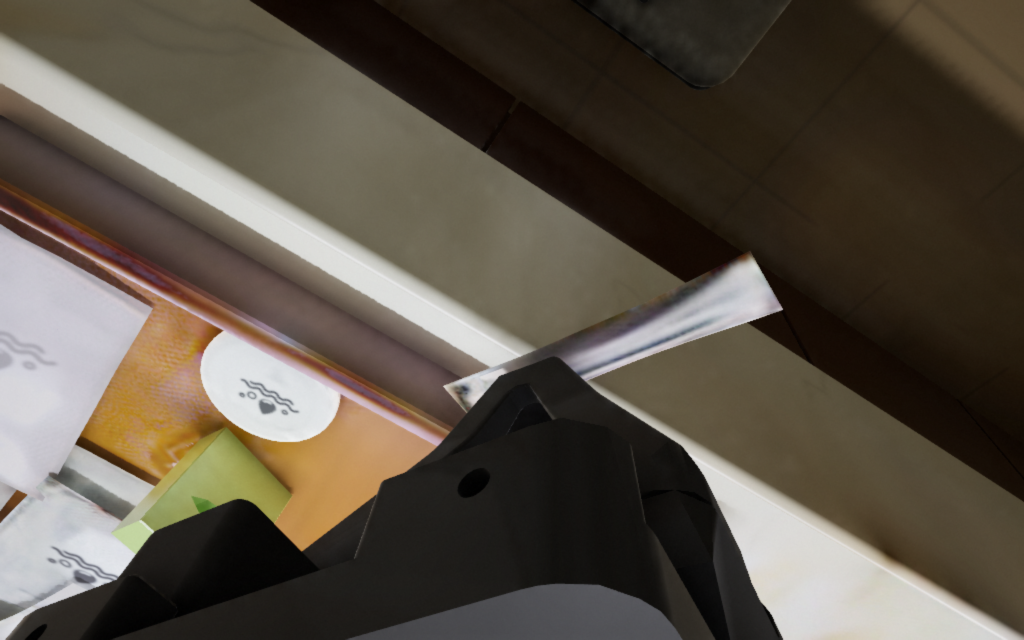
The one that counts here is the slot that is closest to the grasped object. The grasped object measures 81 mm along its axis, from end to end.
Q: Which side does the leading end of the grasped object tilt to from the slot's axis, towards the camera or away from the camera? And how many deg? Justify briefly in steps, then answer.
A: If it were straight, the grasped object would be seen about 60° from end-on
It's seen about 61° from end-on
Its back end leans 61 - 60 = 1° away from the camera, so its leading end points towards the camera
Answer: Towards, 1 degree
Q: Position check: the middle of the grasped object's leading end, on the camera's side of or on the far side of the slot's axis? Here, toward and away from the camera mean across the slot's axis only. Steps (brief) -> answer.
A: Leading end at [460, 408], slot at [212, 513]
Gap along the axis ≈ 94.7 mm
Pushed straight in, it lands at [226, 505]
Its miss has a component of 15.7 px away from the camera
Scale that way ≈ 2.9 px/mm
Offset = 15.7 / 2.9 = 5.4 mm
Answer: Far side
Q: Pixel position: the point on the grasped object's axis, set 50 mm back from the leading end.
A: [636, 335]
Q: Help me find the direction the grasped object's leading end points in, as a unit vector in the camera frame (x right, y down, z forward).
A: [-0.85, 0.39, 0.35]
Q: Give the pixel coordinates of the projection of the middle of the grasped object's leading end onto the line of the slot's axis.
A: [451, 415]
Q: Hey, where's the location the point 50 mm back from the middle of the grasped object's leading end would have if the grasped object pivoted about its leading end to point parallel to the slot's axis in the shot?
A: [635, 336]
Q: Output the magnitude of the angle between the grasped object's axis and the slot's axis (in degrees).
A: 2 degrees
